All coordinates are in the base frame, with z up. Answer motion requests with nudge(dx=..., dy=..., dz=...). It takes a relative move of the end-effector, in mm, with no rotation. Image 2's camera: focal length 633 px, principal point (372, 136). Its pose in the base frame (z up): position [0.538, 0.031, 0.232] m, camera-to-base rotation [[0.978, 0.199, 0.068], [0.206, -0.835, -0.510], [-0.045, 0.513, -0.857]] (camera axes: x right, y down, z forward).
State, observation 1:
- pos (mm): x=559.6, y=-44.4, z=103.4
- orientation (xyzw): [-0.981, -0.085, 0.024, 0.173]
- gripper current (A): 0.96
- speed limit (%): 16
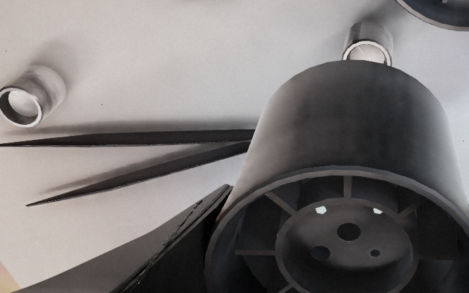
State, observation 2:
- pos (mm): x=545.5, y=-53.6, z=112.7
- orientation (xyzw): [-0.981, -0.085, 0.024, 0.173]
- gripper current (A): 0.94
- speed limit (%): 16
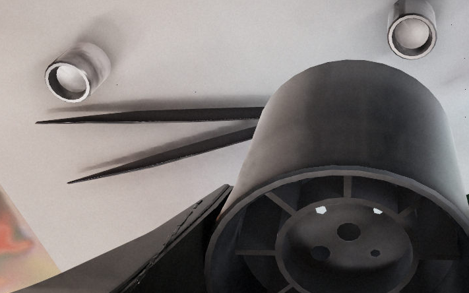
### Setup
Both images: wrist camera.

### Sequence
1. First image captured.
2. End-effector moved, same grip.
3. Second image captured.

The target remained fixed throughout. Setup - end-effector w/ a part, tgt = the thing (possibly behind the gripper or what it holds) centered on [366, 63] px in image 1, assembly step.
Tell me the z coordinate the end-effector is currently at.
112.7
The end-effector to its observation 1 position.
nudge(dx=14.1, dy=9.2, dz=-9.3)
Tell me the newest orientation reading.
[-0.981, -0.085, 0.024, 0.173]
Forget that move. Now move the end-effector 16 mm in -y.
nudge(dx=0.0, dy=-16.0, dz=0.0)
